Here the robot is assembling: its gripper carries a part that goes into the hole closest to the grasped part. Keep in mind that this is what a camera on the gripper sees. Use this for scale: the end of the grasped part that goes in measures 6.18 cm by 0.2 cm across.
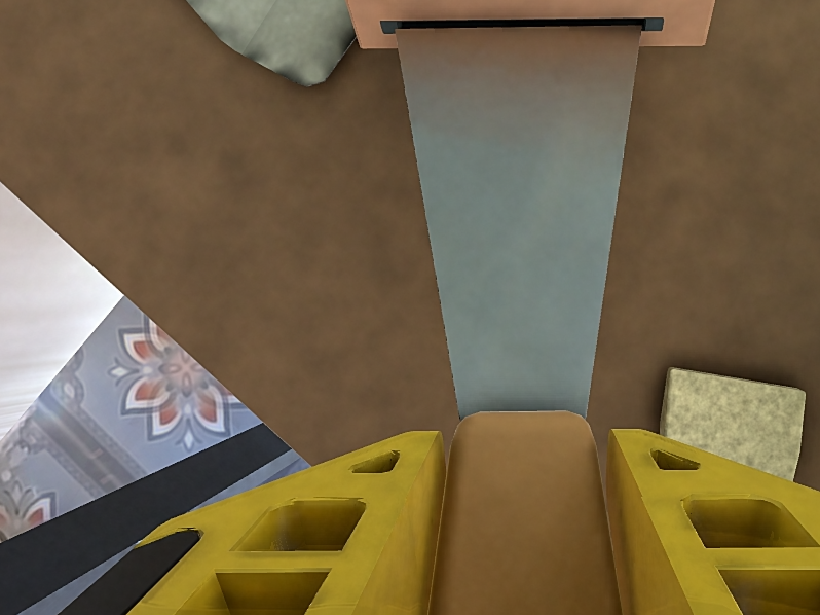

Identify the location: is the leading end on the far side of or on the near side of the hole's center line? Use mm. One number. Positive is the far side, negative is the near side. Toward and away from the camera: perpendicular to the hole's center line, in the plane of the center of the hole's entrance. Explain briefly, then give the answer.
Leading end at (518, 29), hole at (520, 25)
Gap along the axis ≈ 2.0 mm
Pushed straight in, it lands at (518, 24)
Its miss has a component of 1.5 px to the near side
Scale that way ≈ 3.43 px/mm
Offset = 1.5 / 3.43 = 0.4 mm
=> -0.4
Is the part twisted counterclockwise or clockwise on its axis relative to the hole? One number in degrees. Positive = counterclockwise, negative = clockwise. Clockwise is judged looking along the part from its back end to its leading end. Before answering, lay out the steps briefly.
Across its leading end, its midline runs from (395, 31) to (640, 27)
Matched to the hole, that would run from (396, 35) to (641, 22)
So it's rolled about 2° clockwise
=> -2
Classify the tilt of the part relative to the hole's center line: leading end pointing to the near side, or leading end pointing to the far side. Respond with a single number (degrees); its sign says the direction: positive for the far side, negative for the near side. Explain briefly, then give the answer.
Leading end at (518, 29)
50 mm back along its center line: (520, 181)
If it were straight, that would be at (504, 179)
The difference has a component of 1.2 px to the far side
At about 3.23 px/mm, that's 1.2 / 3.23 = 0.4 mm
Its back end leans asin(0.4 / 50) = 0° that way
=> 0
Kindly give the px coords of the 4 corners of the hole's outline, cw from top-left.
(396, 21), (646, 18), (645, 30), (398, 32)
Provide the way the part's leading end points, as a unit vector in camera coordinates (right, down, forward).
[-0.01, -0.82, 0.57]
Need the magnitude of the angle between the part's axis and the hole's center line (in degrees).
4
